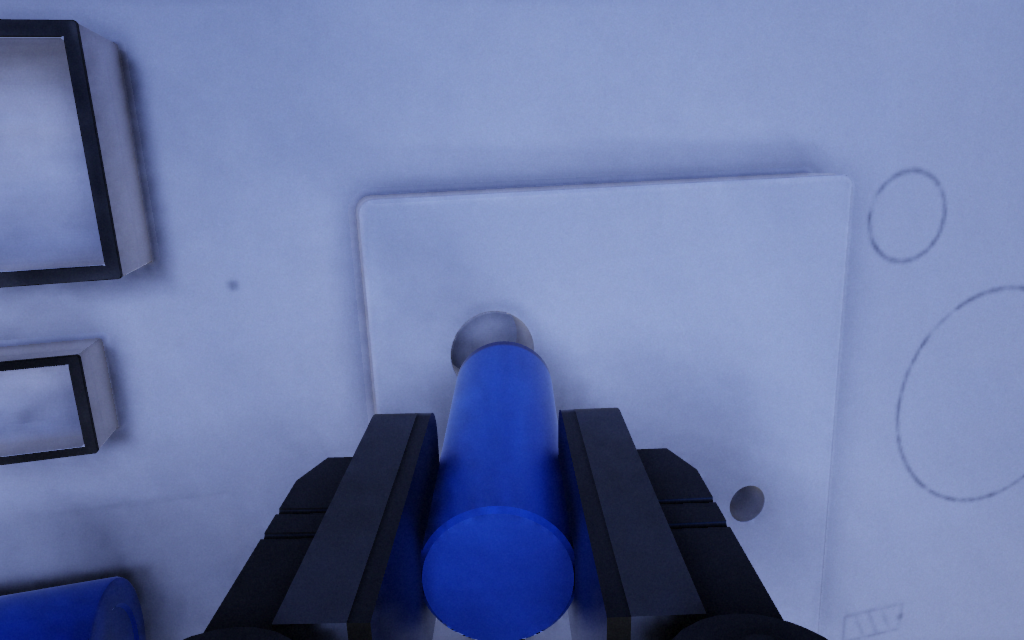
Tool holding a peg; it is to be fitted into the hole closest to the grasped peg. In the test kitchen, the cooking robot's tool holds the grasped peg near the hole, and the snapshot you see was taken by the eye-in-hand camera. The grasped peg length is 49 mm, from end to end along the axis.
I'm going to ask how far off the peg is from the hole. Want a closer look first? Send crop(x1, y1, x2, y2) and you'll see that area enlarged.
crop(420, 170, 890, 640)
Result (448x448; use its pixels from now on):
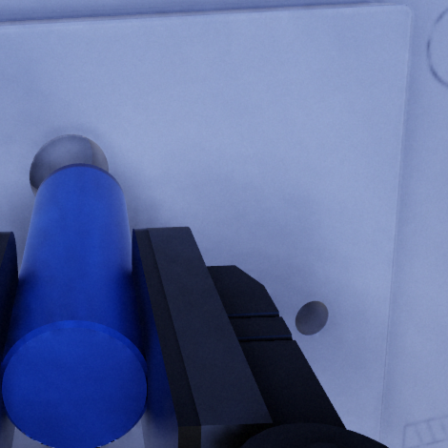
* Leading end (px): (80, 205)
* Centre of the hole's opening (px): (69, 174)
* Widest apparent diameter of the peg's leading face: 91 px
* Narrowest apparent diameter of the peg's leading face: 84 px
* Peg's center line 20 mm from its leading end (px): (79, 258)
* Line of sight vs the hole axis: 20°
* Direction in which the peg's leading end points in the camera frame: [0.00, -0.29, 0.96]
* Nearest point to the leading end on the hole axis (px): (96, 206)
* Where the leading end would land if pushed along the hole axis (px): (56, 173)
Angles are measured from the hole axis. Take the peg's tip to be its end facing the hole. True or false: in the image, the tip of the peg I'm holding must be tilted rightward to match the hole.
False
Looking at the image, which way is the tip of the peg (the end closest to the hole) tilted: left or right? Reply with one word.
right
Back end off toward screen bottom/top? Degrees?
Toward screen bottom, 4°
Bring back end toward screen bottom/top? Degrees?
Toward screen top, 4°
